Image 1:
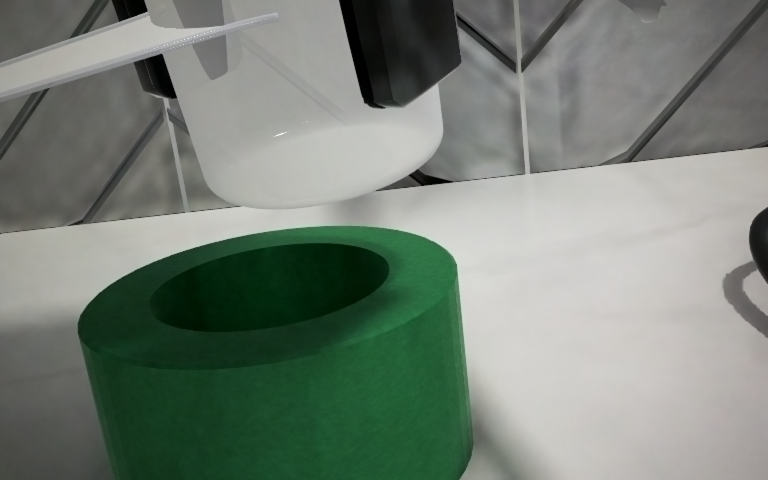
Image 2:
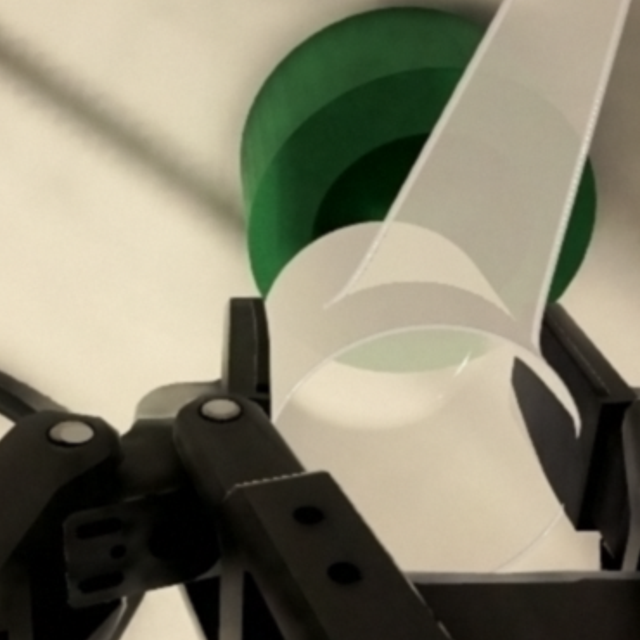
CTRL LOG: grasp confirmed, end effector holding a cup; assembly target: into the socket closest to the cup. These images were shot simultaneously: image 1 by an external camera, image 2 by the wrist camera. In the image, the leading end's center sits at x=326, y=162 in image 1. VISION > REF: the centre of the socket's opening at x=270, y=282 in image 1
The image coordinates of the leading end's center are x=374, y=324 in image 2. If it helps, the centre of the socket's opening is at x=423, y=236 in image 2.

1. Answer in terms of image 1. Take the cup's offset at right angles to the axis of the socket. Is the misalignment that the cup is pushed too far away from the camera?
No
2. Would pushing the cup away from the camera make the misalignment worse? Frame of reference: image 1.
No
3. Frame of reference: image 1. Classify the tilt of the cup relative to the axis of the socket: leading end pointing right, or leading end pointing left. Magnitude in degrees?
5.0° right
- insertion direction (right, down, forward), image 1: [0.11, 0.95, 0.30]
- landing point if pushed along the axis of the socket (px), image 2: x=356, y=261
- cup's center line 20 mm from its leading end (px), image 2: x=391, y=376
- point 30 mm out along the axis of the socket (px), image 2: x=456, y=319
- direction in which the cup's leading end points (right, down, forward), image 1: [0.18, 0.88, 0.43]
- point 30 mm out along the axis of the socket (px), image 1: x=245, y=130
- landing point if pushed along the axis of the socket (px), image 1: x=343, y=279
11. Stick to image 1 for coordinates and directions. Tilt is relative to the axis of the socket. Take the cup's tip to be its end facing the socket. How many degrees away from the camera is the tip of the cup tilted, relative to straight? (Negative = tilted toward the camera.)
7.7°
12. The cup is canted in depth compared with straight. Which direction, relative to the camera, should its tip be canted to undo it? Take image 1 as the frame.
Toward the camera
